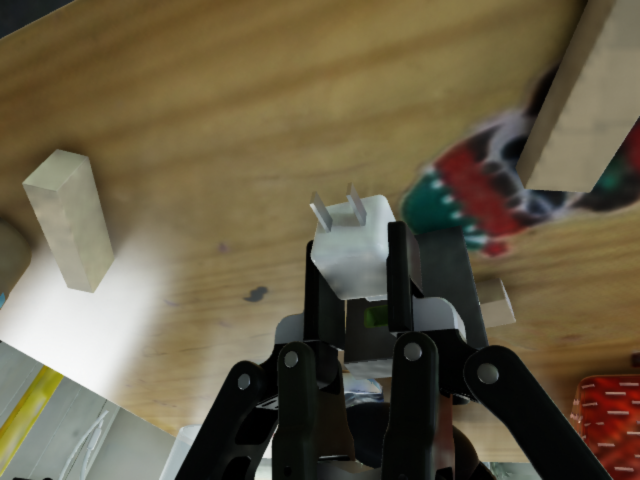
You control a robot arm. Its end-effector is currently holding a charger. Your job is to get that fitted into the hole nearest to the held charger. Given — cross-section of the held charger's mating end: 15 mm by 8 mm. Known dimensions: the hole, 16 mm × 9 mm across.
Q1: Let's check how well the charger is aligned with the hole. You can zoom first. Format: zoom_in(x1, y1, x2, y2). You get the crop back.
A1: zoom_in(320, 190, 470, 340)
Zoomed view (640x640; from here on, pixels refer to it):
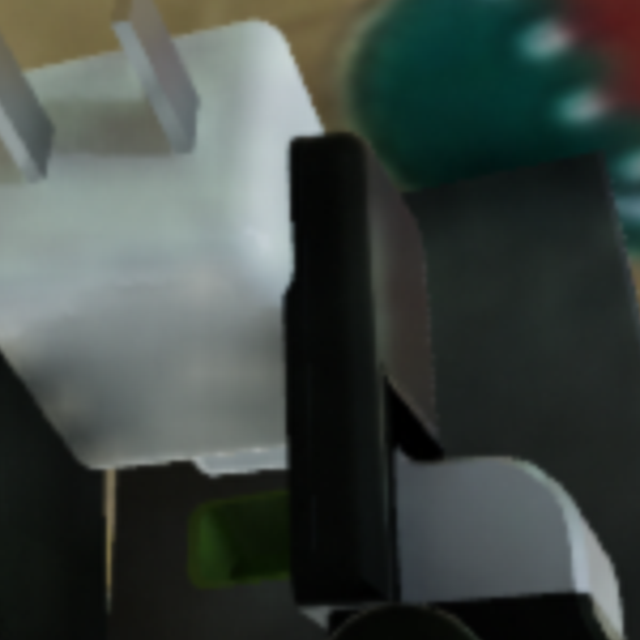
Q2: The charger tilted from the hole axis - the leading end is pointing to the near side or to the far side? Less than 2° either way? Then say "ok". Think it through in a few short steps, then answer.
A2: Leading end at [275, 441]
50 mm back along its center line: [80, 79]
If it were straight, that would be at [88, 71]
The difference has a component of 3.3 px to the near side
At about 7.75 px/mm, that's 3.3 / 7.75 = 0.4 mm
Its rear end leans asin(0.4 / 50) = 0° that way
Answer: ok
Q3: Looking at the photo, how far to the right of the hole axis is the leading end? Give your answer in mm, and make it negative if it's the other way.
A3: 4.2
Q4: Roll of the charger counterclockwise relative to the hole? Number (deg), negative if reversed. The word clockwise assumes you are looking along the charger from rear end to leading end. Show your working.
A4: Across its leading end, its midline runs from [202, 450] to [351, 433]
Matched to the hole, that would run from [202, 454] to [351, 428]
So it's rolled about 4° clockwise
Answer: -4
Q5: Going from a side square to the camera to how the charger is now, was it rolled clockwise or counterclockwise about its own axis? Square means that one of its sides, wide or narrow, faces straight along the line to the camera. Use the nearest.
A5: Clockwise
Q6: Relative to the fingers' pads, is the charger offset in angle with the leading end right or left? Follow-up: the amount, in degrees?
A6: Left, 1°
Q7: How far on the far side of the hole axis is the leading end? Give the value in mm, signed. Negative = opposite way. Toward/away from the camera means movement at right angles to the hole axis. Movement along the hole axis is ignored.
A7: 2.8
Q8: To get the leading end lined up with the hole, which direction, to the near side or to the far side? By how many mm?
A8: Near side, 2.8 mm
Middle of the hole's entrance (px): [275, 534]
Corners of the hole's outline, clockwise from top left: [199, 508], [353, 484], [358, 562], [198, 584]
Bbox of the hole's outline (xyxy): [198, 484, 358, 584]
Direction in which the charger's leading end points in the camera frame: [0.41, 0.65, 0.64]
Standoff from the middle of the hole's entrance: 9.3 mm
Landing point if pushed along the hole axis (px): [302, 494]
